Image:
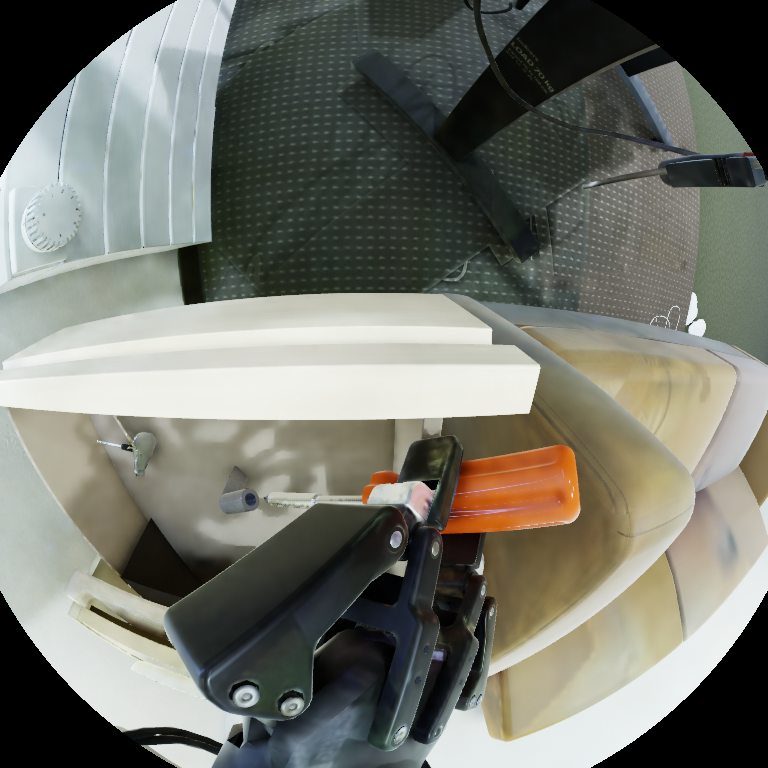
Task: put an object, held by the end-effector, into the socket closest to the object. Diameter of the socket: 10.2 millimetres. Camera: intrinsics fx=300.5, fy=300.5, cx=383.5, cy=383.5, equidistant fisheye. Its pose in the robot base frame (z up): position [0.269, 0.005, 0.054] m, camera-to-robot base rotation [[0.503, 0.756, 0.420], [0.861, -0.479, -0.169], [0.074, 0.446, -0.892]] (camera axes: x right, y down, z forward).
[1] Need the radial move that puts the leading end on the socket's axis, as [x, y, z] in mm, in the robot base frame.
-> [0.1, 0.4, -1.5]

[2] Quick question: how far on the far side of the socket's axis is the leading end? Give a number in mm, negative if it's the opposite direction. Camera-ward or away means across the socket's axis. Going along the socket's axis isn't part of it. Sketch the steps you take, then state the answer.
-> Leading end at (263, 498), socket at (250, 499)
Gap along the axis ≈ 17.4 mm
Pushed straight in, it lands at (249, 501)
Its miss has a component of 1.2 px to the near side
Scale that way ≈ 1.03 px/mm
Offset = 1.2 / 1.03 = 1.2 mm
Answer: -1.2

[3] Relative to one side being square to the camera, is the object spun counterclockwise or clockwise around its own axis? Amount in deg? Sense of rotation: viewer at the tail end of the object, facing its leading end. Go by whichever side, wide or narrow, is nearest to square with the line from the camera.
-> 32° counterclockwise

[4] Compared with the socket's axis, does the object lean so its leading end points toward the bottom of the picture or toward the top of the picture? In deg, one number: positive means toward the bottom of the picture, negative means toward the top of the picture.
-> -8

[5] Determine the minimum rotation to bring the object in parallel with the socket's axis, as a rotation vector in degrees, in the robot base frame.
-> [-13, 0, -1]

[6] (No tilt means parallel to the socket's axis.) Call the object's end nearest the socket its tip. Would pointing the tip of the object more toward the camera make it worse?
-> No

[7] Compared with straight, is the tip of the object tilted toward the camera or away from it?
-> The tip is tilted 10° away from the camera.

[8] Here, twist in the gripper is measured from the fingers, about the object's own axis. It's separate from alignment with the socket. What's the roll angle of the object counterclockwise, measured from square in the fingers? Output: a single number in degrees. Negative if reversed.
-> -25
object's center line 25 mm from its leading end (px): (283, 499)
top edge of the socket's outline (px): (248, 492)
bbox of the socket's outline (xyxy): [245, 492, 255, 506]
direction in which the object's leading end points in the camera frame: [-0.80, 0.24, 0.55]
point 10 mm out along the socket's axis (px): (258, 497)
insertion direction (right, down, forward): [-0.86, 0.36, 0.37]
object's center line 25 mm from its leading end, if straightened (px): (287, 493)
